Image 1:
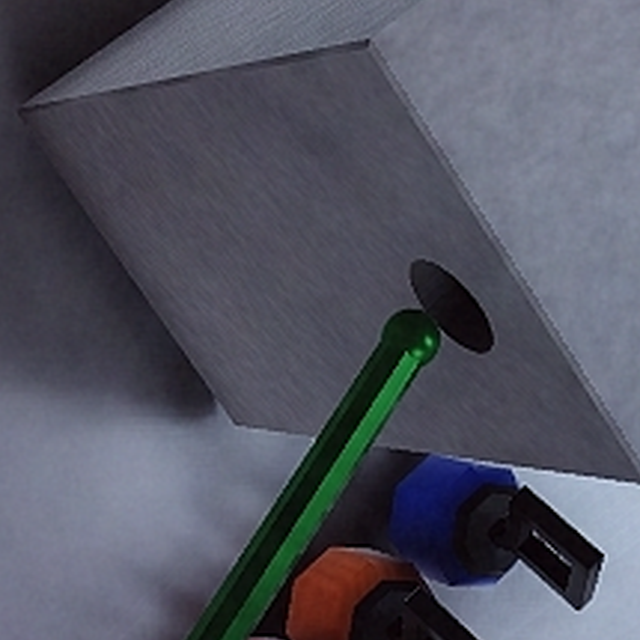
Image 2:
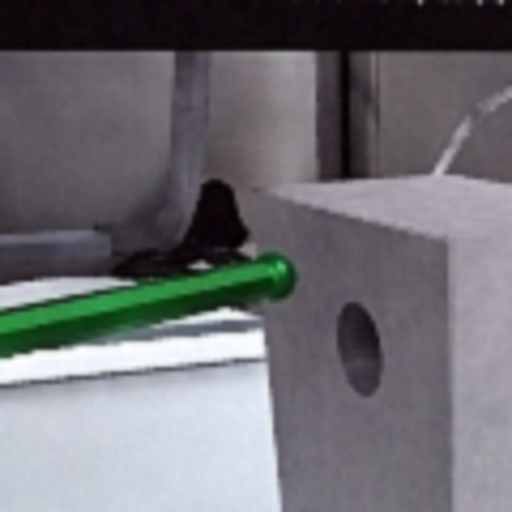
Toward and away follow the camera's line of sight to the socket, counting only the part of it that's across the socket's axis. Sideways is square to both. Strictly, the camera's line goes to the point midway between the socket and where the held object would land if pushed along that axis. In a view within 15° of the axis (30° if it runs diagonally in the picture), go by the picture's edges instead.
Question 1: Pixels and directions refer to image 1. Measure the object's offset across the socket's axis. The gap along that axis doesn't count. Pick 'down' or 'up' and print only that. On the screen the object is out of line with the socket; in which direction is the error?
up
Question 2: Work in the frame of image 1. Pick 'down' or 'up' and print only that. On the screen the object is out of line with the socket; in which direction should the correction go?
down
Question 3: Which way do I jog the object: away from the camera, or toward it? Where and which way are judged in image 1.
away
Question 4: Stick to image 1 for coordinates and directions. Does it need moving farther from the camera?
Yes.
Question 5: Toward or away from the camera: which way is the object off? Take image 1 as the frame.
Toward the camera
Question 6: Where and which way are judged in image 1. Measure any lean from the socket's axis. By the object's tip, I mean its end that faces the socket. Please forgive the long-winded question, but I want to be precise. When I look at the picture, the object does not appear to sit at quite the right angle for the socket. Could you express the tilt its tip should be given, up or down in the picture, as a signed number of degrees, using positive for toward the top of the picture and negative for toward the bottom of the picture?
-16°
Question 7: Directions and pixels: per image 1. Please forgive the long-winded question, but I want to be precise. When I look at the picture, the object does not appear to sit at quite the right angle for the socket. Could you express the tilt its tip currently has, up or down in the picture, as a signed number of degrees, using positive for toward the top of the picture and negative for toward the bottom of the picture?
+16°
